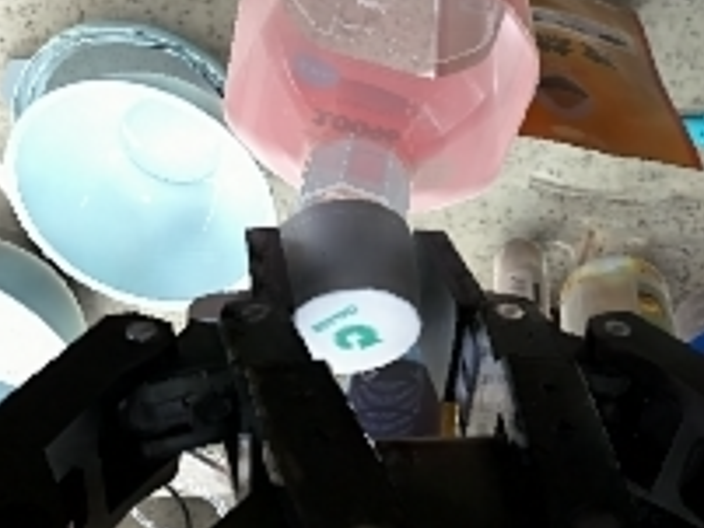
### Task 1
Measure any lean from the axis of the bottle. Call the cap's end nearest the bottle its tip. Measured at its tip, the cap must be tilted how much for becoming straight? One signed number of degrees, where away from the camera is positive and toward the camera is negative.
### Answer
+4°

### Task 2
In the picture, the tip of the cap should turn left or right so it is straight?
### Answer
right

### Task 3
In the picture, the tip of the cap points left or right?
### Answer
left

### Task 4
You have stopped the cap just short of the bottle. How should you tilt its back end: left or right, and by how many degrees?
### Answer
Left, 15°
